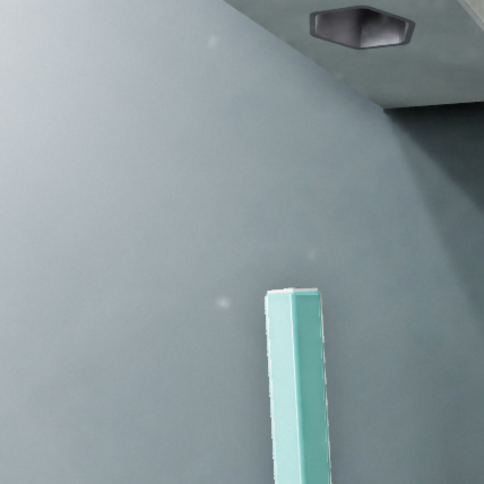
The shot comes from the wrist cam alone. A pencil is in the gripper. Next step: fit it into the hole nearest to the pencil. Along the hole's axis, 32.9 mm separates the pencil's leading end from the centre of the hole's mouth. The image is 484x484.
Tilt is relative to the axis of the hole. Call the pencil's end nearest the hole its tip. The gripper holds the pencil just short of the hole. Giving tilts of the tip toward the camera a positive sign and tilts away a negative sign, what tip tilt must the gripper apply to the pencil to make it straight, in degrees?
-2°
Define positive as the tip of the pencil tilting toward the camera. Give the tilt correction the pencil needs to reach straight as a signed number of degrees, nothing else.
-2
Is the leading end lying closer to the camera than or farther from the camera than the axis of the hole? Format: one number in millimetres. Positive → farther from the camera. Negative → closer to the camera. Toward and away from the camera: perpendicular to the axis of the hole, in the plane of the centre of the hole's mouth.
-2
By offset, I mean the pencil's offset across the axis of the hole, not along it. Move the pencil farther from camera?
Yes
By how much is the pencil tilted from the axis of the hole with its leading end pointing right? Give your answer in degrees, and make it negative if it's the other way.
-8
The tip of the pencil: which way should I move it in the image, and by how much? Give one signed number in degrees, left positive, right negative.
-8°
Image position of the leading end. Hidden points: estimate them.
(292, 288)
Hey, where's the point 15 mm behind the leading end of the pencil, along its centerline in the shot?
(299, 411)
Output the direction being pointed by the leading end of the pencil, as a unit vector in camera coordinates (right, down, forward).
[-0.05, -1.00, -0.01]
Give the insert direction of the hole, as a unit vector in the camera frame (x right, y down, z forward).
[0.09, -1.00, 0.01]
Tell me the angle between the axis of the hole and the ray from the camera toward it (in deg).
69
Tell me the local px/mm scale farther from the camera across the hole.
3.0
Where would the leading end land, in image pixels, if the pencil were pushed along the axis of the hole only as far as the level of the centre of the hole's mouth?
(315, 18)
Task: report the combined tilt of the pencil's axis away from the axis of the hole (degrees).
8
